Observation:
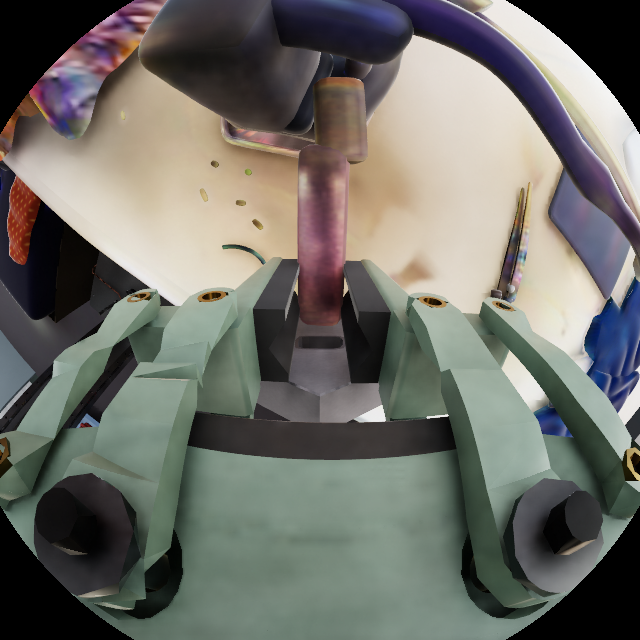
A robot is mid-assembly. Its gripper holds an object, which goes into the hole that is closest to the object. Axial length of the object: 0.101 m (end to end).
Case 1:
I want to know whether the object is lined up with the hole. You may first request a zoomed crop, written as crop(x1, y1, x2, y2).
crop(210, 150, 490, 430)
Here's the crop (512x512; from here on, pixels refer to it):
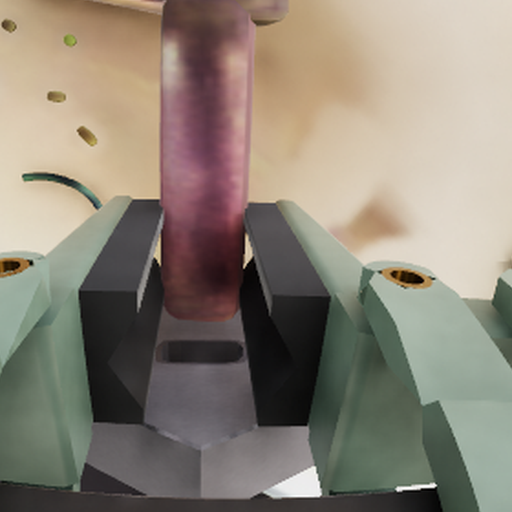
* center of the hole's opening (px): (202, 351)
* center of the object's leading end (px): (203, 317)
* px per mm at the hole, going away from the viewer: 2.3
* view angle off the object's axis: 62°
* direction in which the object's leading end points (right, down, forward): [-0.01, 0.89, 0.46]
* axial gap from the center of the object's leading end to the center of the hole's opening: 6 mm
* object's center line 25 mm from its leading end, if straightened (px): (204, 214)
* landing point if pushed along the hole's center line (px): (203, 340)
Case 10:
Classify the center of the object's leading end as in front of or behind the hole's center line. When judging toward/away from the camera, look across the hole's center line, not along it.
behind
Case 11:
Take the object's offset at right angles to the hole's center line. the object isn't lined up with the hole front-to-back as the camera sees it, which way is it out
back, away from the camera
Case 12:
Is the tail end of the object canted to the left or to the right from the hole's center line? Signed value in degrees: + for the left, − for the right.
0
